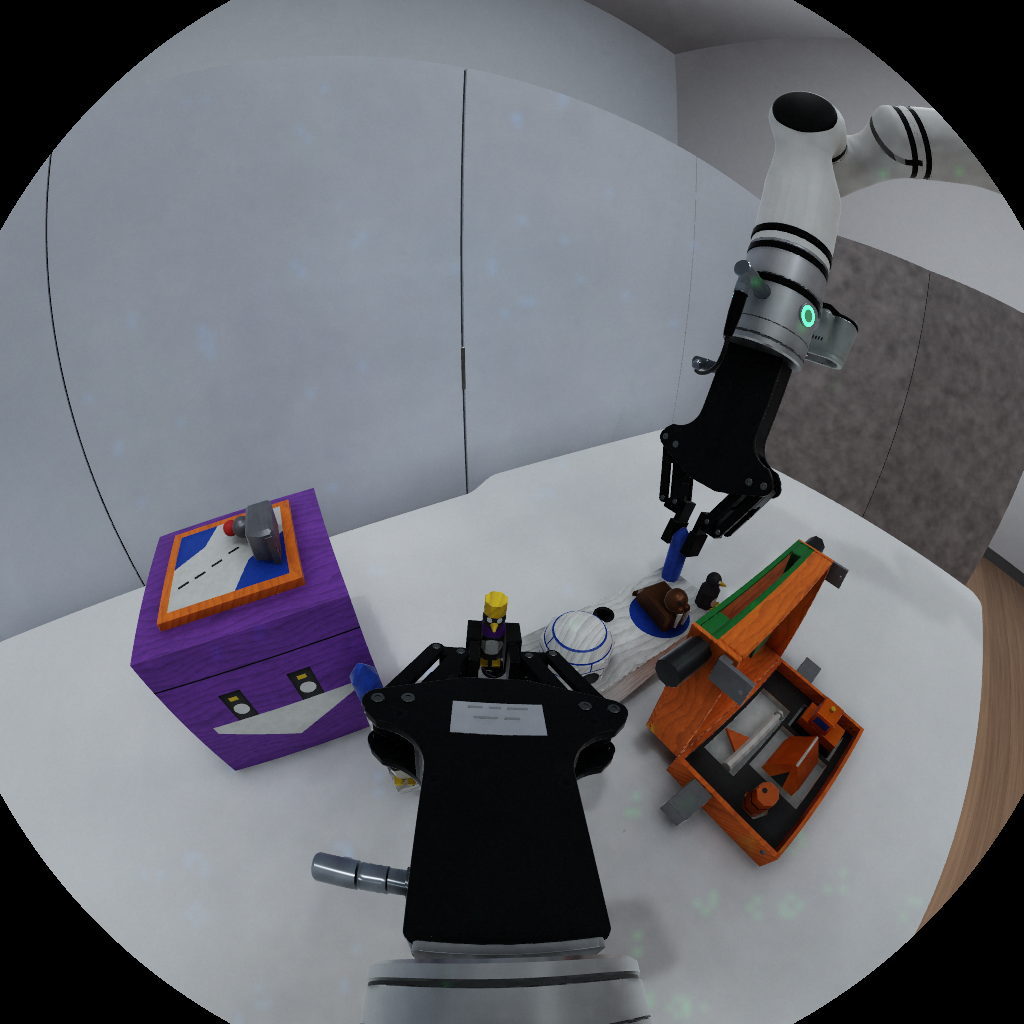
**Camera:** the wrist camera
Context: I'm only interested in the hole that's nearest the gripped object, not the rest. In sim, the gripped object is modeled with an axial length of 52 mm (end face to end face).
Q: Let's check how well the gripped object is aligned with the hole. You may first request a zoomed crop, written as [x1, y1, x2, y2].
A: [450, 630, 550, 730]
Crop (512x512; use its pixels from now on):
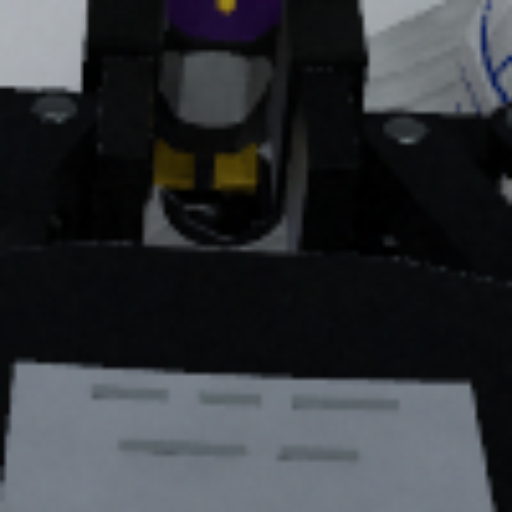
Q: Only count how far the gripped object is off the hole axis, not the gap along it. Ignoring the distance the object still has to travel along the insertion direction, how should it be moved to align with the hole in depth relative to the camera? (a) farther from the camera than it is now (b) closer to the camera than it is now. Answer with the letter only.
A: a
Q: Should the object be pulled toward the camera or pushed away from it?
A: pushed
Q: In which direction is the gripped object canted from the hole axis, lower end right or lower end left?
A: left
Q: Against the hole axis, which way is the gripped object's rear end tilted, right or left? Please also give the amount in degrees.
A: 6° right
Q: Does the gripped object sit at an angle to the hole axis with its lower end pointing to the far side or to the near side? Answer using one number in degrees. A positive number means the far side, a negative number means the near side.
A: -1
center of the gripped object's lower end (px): (195, 191)
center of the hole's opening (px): (224, 196)
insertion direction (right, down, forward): [-0.01, 0.84, 0.54]
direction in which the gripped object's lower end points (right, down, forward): [-0.11, 0.85, 0.51]
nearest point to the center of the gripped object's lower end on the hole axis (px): (223, 149)
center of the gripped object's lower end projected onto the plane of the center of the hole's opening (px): (197, 238)
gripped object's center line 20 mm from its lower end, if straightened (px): (189, 74)
